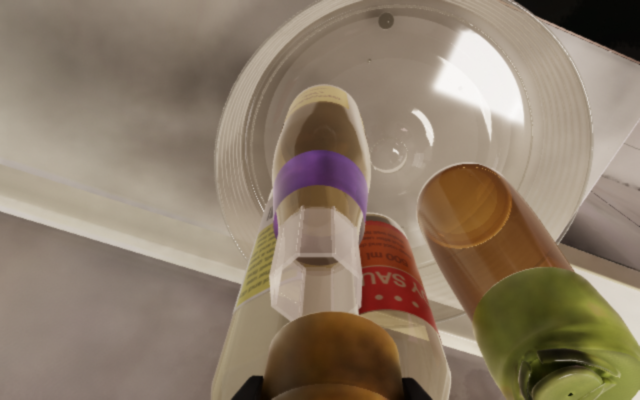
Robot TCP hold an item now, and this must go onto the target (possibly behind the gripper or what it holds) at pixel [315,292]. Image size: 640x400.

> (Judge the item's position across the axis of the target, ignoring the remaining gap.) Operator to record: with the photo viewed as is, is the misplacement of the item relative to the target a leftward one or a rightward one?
Rightward
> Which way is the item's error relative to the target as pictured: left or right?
Right
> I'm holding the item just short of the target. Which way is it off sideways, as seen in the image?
Right.
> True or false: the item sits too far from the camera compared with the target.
True
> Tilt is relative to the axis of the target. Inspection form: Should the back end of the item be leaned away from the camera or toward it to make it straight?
The back end should be leaned 5° toward the camera.
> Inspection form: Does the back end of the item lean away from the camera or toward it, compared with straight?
The back end leans 5° away from the camera.
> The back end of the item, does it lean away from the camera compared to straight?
Yes
